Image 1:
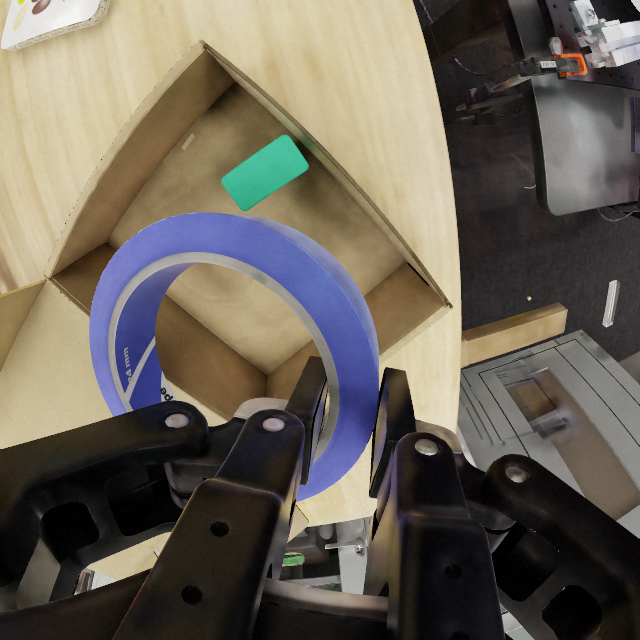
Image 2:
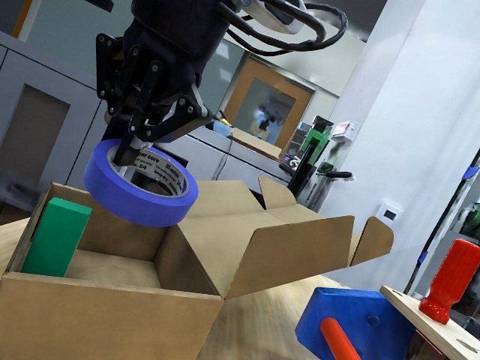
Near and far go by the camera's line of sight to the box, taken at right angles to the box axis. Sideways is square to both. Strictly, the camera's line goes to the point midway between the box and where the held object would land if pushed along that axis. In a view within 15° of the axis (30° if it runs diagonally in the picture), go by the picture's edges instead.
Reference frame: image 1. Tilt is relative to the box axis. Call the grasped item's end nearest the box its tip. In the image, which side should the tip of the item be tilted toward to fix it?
Left
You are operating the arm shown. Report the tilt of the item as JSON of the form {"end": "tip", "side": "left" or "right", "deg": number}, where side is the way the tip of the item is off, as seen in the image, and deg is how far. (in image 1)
{"end": "tip", "side": "right", "deg": 17}
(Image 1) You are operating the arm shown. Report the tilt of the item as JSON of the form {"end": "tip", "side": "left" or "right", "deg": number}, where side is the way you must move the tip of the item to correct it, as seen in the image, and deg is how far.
{"end": "tip", "side": "left", "deg": 17}
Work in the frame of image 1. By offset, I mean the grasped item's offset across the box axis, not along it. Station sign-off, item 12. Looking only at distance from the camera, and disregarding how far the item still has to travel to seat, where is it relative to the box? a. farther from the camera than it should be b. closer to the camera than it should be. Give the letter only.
a
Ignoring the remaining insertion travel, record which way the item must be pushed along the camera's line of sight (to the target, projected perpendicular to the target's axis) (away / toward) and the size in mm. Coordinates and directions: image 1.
Toward, 6.7 mm
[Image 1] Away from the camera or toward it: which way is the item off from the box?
away
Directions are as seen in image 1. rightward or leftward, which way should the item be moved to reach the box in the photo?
leftward
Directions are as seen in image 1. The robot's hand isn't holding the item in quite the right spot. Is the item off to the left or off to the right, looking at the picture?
It's off to the right.
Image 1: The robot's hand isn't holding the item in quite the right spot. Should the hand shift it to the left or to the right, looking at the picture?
It should shift it to the left.
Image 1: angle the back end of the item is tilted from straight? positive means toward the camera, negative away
+7°
